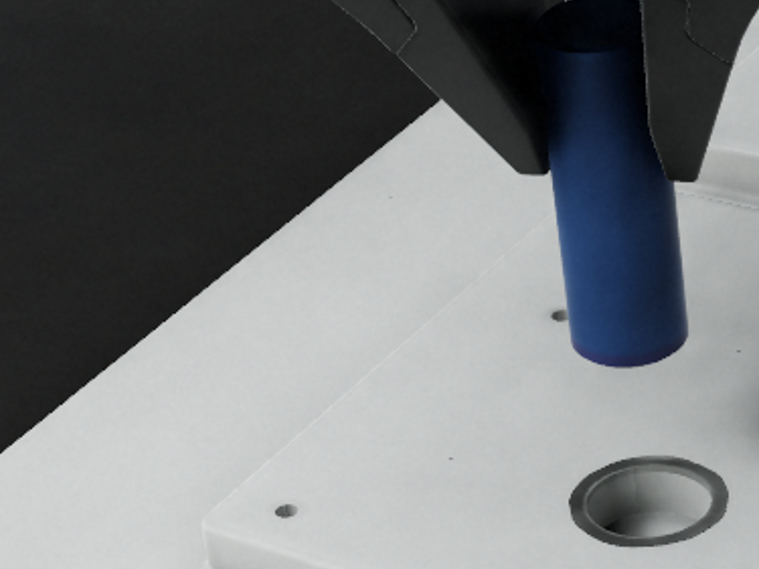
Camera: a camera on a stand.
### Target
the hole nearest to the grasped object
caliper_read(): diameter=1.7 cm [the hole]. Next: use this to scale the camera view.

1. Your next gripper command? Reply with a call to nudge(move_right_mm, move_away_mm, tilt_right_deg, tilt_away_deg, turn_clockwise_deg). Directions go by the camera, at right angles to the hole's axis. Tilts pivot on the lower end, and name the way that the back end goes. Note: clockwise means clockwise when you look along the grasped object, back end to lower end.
nudge(0.5, -7.6, 0, 1, 0)

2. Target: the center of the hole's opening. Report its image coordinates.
(648, 501)

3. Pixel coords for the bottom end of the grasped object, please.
(629, 337)

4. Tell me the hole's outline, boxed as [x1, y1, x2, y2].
[586, 466, 710, 537]

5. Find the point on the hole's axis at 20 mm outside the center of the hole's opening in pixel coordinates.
(637, 380)

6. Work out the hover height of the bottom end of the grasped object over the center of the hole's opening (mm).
22.1

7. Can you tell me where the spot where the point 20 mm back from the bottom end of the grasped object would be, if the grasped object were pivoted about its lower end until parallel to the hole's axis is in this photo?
(617, 211)

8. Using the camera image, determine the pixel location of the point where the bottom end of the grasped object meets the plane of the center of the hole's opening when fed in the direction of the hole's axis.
(642, 470)

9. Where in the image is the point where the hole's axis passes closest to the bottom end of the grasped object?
(635, 367)
